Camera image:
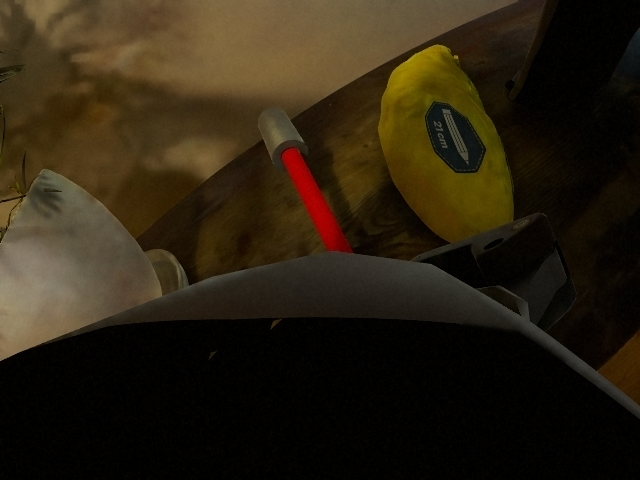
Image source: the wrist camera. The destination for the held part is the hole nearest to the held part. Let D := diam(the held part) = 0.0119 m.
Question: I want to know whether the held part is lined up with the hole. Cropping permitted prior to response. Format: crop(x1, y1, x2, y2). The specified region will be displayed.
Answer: crop(240, 120, 340, 220)
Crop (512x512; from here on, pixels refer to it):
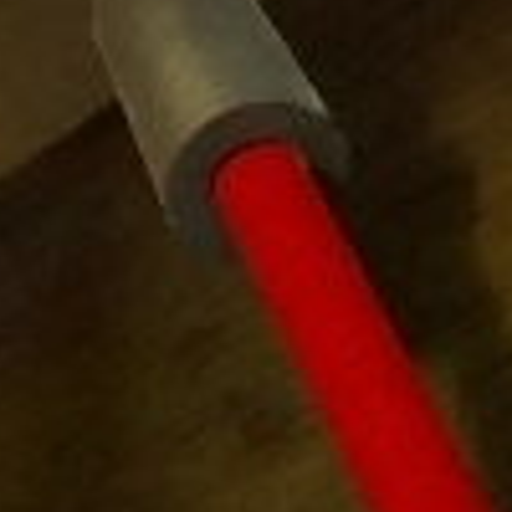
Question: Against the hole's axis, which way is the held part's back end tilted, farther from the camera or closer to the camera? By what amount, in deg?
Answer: 21° farther
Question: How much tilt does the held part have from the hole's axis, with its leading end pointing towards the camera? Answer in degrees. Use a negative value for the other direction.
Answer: +21
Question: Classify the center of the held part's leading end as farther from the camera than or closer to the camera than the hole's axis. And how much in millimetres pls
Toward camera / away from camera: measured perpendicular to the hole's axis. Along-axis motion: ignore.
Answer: 4.6 mm closer
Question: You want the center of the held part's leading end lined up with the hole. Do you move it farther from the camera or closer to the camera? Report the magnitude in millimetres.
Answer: 4.6 mm farther
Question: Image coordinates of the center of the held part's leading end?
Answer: (251, 167)
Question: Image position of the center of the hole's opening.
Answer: (259, 185)
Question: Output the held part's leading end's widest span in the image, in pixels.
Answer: 88
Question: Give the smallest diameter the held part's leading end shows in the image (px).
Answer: 52
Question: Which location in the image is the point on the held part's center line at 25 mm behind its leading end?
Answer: (329, 316)
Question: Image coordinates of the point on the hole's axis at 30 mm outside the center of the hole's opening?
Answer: (323, 311)
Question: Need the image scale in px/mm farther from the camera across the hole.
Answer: 6.4
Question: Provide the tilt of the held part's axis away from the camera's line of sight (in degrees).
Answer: 53
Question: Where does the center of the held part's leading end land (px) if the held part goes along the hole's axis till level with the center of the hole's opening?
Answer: (246, 158)
